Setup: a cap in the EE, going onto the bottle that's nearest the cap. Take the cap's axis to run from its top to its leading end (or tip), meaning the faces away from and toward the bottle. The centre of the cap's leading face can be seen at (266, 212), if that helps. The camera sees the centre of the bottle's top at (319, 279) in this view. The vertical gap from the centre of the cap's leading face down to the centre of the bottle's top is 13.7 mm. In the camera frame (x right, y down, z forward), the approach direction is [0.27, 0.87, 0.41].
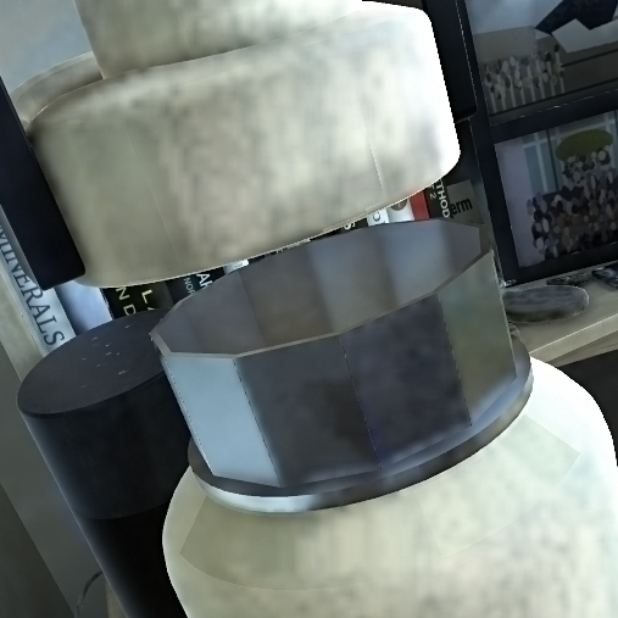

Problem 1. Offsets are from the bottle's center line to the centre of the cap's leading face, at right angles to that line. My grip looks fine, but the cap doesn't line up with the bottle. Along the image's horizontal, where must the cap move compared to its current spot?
To the right of it.

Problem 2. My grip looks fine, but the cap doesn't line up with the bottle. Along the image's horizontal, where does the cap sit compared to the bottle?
To the left of it.

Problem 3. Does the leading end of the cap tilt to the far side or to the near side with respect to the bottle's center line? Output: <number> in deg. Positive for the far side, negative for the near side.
-1

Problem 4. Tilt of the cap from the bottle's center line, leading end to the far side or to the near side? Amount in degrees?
1° to the near side

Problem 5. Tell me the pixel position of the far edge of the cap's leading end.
(261, 186)

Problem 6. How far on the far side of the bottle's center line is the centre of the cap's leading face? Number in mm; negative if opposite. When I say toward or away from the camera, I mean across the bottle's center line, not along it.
3.2

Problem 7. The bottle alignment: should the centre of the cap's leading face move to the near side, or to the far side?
near side

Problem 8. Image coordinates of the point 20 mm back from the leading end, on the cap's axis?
(228, 96)

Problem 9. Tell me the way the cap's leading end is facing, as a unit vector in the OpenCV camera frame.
[0.28, 0.88, 0.39]

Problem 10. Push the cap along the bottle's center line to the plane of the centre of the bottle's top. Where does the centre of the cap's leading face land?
(290, 283)

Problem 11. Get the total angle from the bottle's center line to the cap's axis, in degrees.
1
